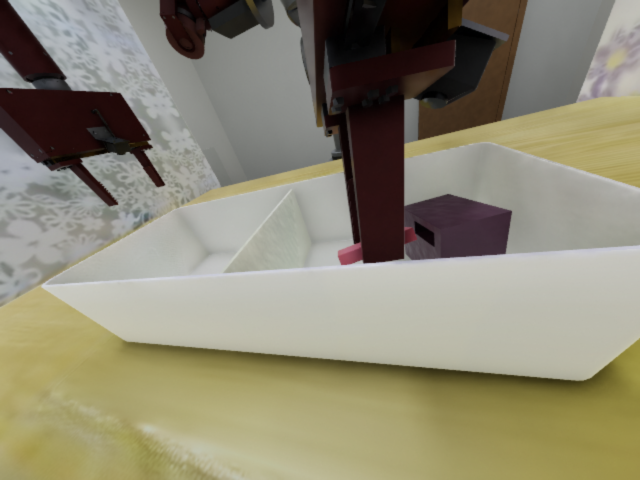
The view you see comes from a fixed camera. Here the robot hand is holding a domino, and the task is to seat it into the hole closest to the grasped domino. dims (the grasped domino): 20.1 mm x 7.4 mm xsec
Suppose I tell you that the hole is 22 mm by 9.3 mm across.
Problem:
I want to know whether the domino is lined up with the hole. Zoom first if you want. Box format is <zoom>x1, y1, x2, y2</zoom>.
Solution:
<zoom>320, 140, 490, 310</zoom>
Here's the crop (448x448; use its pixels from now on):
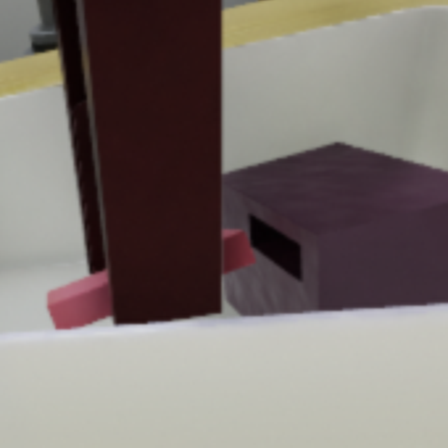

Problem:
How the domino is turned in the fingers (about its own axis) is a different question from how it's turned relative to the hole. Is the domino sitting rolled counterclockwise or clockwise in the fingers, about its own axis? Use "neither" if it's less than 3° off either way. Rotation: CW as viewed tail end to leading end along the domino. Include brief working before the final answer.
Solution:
Across its leading end, its midline runs from (228, 228) to (239, 258)
Square in the fingers, that would run from (229, 229) to (237, 257)
So it's rolled about 16° counterclockwise
So: Counterclockwise

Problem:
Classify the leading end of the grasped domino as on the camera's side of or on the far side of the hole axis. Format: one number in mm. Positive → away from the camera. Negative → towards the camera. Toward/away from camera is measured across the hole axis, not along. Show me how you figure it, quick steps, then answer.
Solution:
Leading end at (233, 243), hole at (273, 245)
Gap along the axis ≈ 8.9 mm
Pushed straight in, it lands at (272, 233)
Its miss has a component of 2.3 px towards the camera
Scale that way ≈ 2.02 px/mm
Offset = 2.3 / 2.02 = 1.1 mm
So: -1.1

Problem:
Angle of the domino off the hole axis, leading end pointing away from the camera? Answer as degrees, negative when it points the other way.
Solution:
-4

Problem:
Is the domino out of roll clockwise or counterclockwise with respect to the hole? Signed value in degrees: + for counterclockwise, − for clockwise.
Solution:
20

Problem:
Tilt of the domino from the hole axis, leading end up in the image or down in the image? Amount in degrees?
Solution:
Up, 6°

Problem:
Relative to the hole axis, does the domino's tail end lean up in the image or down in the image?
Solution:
Down
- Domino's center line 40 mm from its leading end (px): (71, 304)
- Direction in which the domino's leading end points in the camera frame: [0.92, -0.37, -0.12]
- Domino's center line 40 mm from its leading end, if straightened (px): (66, 287)
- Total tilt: 7°
